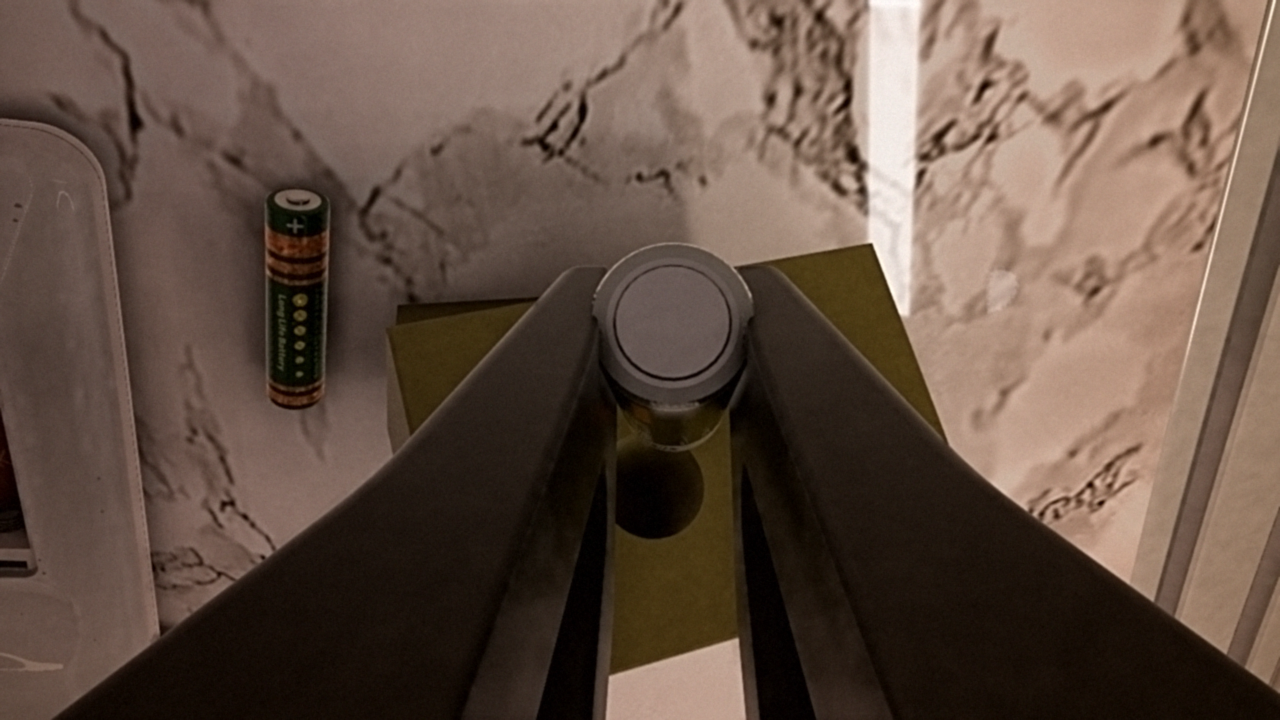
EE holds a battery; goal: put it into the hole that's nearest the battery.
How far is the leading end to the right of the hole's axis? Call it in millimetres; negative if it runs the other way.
-3.1

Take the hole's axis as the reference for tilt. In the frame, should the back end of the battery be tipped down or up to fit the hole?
up

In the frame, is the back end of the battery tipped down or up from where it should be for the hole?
down

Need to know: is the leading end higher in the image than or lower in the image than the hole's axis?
Higher

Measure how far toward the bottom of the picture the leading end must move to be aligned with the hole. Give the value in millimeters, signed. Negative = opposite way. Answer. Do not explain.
3.0
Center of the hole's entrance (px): (651,484)
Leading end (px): (673,401)
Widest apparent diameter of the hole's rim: 110 px
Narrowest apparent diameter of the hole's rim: 103 px
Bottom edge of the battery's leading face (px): (674,452)
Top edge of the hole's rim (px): (651,432)
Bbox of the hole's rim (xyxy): [598, 431, 703, 538]
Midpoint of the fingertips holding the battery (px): (672,333)
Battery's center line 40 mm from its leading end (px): (672,328)
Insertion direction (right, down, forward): [-0.22, 0.35, 0.91]
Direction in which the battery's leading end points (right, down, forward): [0.03, 0.16, 0.99]
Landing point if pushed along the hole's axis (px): (626,459)
